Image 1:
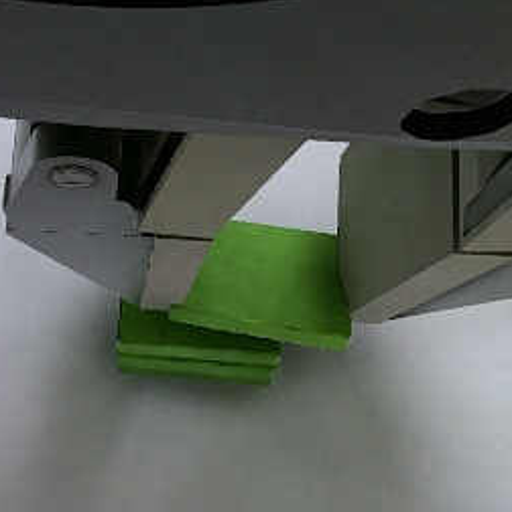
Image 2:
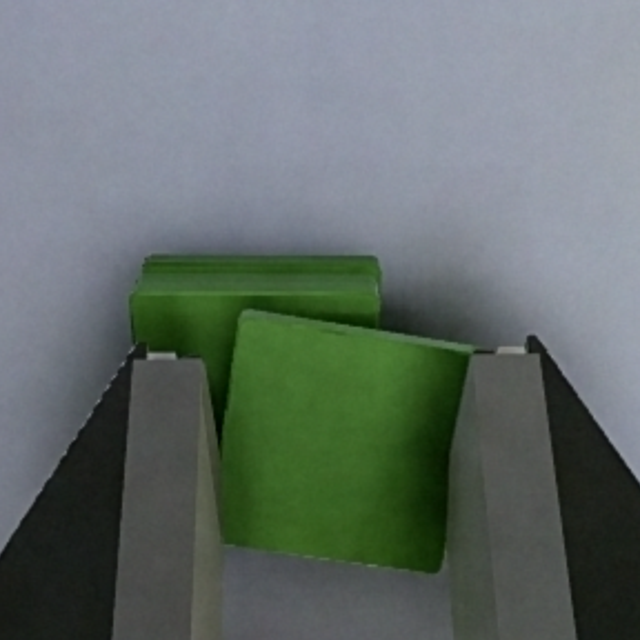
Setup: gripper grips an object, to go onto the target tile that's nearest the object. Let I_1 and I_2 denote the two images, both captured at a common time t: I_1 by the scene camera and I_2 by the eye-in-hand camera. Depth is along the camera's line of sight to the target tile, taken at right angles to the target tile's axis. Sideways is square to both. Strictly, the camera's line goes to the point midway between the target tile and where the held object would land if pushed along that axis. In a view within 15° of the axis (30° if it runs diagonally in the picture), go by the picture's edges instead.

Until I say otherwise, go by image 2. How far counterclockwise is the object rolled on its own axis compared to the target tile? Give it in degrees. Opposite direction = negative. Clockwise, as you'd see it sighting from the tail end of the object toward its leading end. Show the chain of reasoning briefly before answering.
Across its leading end, its midline runs from (223, 424) to (462, 460)
Matched to the target tile, that would run from (222, 442) to (464, 442)
So it's rolled about 9° clockwise
Answer: -9
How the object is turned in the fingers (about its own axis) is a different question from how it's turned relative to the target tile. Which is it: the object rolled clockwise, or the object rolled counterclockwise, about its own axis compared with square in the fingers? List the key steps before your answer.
Across its leading end, its midline runs from (223, 424) to (462, 460)
Square in the fingers, that would run from (222, 443) to (465, 440)
So it's rolled about 10° clockwise
Answer: Clockwise
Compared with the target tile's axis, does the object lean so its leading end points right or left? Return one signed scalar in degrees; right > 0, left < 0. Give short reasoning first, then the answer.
Leading end at (344, 442)
10 mm back along its center line: (347, 483)
If it were straight, that would be at (348, 493)
The difference has a component of 0.9 px left
At about 10.17 px/mm, that's 0.9 / 10.17 = 0.1 mm
Its tail end leans asin(0.1 / 10) = 1° that way, so its leading end points right
Answer: 1
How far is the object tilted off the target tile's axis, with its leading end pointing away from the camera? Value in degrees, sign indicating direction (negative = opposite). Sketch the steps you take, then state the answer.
If it were straight, the object would be seen about 30° from end-on
It's seen about 24° from end-on
Its tail end leans 30 - 24 = 6° towards the camera, so its leading end points away from the camera
Answer: 6
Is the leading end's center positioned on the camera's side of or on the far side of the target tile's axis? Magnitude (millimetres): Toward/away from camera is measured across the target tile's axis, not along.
2.2 mm to the far side
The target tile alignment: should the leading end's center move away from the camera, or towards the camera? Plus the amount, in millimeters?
2.2 mm towards
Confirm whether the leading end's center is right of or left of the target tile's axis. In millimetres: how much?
9.2 mm right
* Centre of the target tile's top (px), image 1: (197, 290)
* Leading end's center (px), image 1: (260, 283)
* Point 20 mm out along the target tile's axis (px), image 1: (217, 196)
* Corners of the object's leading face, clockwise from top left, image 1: (192, 227), (346, 250), (346, 353), (166, 321)
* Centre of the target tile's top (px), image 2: (257, 404)
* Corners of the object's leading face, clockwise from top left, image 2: (240, 306), (489, 347), (437, 563), (208, 531)
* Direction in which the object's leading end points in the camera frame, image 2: [-0.04, -0.43, 0.90]
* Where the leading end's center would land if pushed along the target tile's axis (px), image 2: (342, 421)
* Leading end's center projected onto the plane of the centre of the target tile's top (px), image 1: (254, 303)
